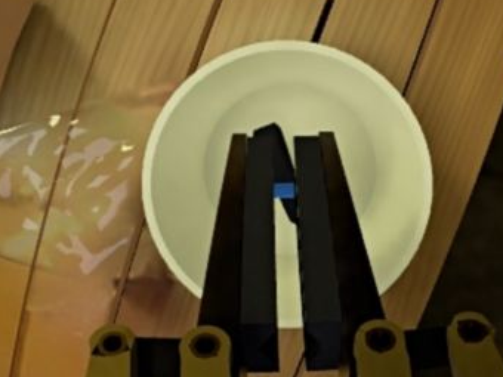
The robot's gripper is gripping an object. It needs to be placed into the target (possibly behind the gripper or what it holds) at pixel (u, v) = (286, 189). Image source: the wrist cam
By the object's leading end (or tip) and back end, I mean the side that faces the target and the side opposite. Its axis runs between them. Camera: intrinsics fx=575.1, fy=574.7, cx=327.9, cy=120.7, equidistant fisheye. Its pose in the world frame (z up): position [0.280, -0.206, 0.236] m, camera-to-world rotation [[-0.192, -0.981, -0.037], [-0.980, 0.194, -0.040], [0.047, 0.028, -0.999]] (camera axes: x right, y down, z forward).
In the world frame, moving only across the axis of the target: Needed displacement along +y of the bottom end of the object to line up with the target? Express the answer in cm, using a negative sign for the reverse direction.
-0.06
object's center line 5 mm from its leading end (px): (284, 191)
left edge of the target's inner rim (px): (150, 188)
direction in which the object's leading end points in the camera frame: [-0.09, -0.03, 1.00]
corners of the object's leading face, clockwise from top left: (271, 183), (296, 182), (296, 195), (271, 196)
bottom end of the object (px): (284, 189)
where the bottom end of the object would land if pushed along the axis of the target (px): (284, 188)
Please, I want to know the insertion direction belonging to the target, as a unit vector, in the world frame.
[0.00, 0.00, -1.00]
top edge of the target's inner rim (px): (286, 49)
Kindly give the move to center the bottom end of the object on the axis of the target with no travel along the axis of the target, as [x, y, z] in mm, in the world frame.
[-0.5, -0.6, 0.0]
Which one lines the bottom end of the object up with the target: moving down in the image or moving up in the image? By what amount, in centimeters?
down, 0.04 cm
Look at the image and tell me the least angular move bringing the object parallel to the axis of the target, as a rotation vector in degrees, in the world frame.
[-2, 0, 0]
